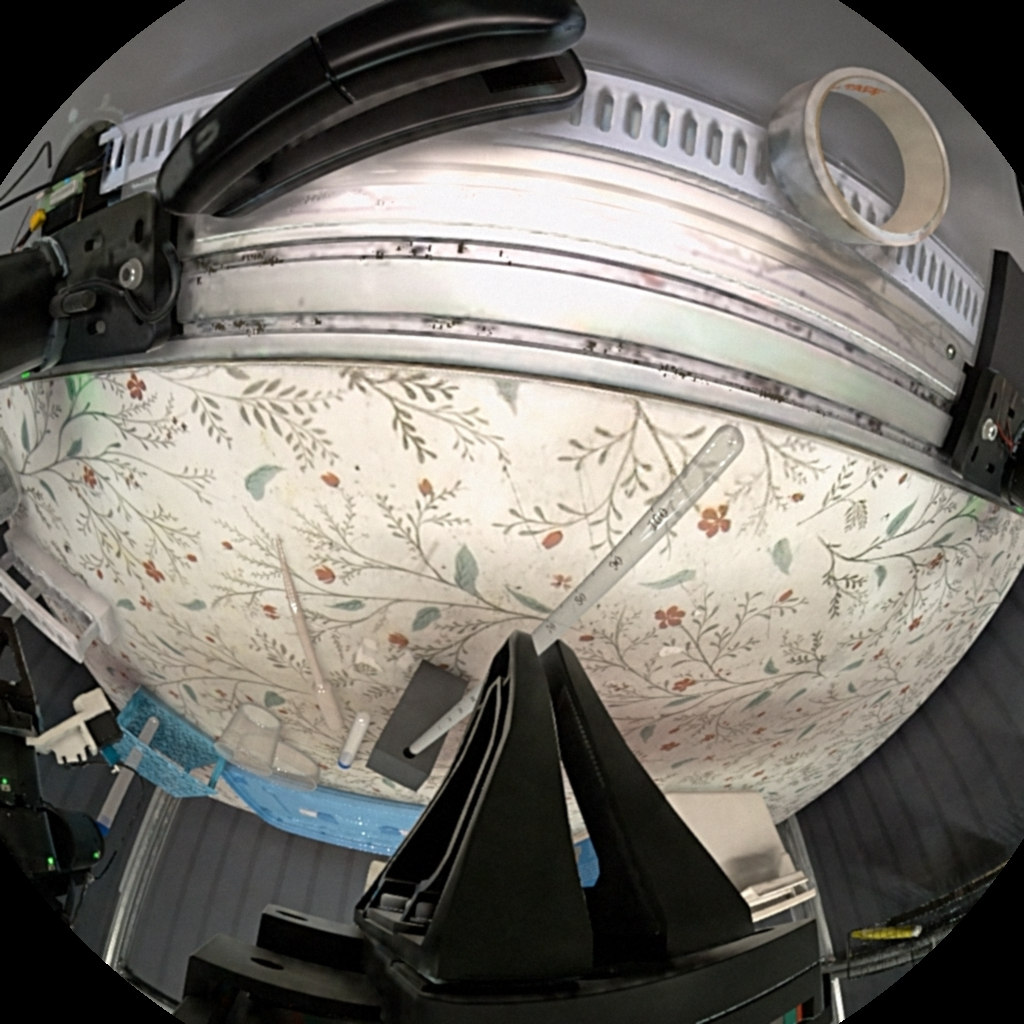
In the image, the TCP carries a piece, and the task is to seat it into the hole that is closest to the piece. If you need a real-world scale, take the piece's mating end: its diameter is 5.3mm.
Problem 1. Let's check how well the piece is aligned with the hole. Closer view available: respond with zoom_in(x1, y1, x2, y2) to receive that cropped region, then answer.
zoom_in(370, 690, 470, 790)
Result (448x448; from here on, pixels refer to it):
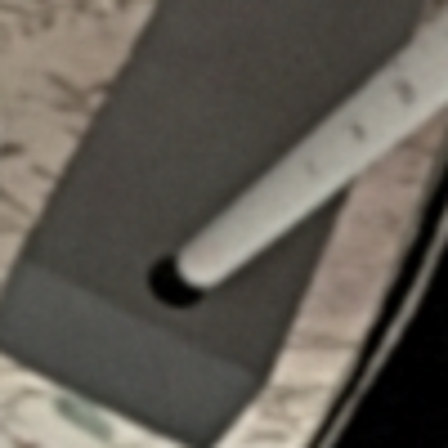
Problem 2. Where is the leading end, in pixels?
[197, 266]
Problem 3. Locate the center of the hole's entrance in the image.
[176, 282]
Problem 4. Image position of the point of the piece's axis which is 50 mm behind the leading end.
[322, 164]
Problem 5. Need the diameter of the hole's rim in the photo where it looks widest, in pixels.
62 px
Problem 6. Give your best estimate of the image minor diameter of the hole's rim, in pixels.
52 px
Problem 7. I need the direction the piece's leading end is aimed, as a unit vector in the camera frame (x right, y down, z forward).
[-0.42, 0.66, 0.63]
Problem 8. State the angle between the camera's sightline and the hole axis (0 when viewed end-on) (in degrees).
27 degrees
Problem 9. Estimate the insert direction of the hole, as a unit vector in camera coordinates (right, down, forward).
[-0.41, 0.79, 0.46]
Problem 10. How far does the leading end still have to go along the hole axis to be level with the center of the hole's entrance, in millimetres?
0.2 mm
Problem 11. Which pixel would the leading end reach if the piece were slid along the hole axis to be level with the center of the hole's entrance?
[197, 267]
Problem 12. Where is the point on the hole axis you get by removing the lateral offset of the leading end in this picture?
[177, 281]
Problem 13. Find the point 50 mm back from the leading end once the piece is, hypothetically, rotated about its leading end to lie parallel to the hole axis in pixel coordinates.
[326, 62]
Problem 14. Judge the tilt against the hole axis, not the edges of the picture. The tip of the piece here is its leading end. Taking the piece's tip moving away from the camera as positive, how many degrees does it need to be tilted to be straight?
-11°
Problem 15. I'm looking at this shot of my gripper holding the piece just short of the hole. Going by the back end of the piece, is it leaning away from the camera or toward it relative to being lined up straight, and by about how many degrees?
Toward the camera, 11°
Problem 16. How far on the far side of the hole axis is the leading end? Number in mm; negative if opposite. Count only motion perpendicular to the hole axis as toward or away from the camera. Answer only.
3.1
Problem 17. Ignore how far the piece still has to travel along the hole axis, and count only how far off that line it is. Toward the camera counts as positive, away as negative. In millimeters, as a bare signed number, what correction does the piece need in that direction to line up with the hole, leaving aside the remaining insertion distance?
3.1
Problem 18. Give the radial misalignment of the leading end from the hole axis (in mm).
3.3 mm
